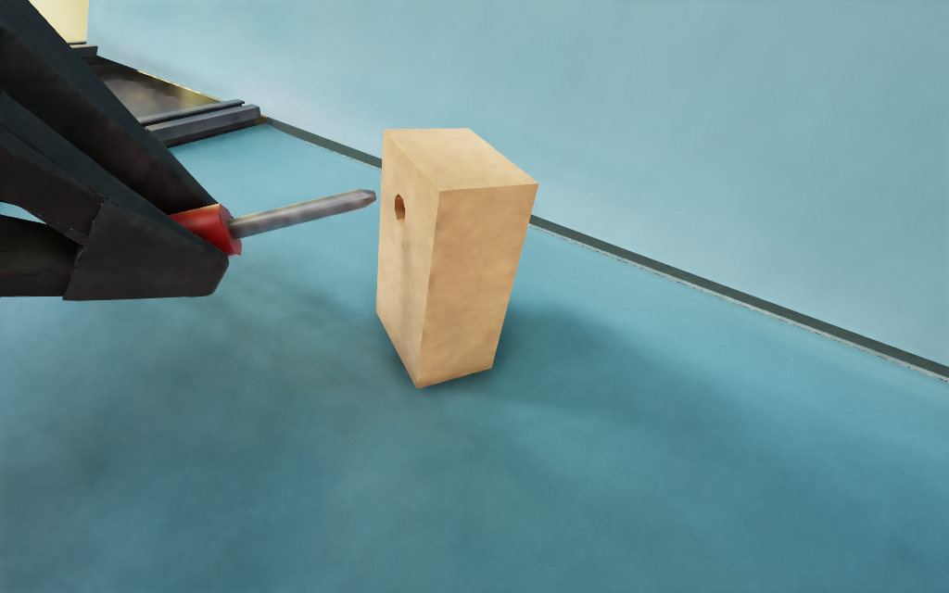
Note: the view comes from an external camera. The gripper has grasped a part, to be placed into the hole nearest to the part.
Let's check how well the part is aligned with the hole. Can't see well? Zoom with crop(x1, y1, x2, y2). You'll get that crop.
crop(230, 110, 430, 310)
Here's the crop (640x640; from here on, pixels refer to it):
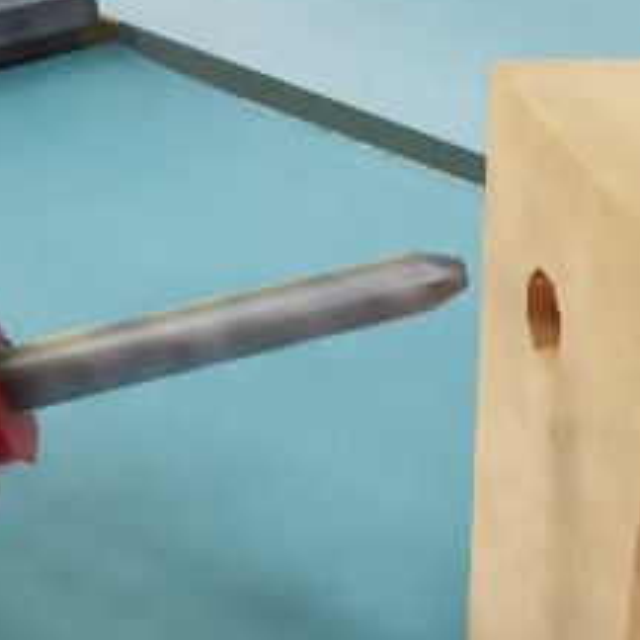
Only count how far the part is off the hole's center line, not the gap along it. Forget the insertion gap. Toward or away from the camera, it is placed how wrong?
Too much toward the camera
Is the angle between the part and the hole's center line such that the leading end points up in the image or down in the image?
up
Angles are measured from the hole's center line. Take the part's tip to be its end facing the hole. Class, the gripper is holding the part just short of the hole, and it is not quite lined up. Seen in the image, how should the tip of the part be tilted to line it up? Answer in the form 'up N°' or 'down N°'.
down 9°
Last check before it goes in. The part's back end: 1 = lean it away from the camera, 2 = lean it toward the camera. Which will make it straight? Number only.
2
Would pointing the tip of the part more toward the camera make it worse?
Yes
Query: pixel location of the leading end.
(466, 271)
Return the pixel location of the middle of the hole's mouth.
(543, 317)
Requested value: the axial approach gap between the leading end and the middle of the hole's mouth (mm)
7.1 mm
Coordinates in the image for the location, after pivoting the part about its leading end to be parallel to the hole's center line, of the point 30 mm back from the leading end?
(85, 299)
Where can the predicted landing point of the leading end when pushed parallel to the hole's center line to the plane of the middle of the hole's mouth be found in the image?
(545, 265)
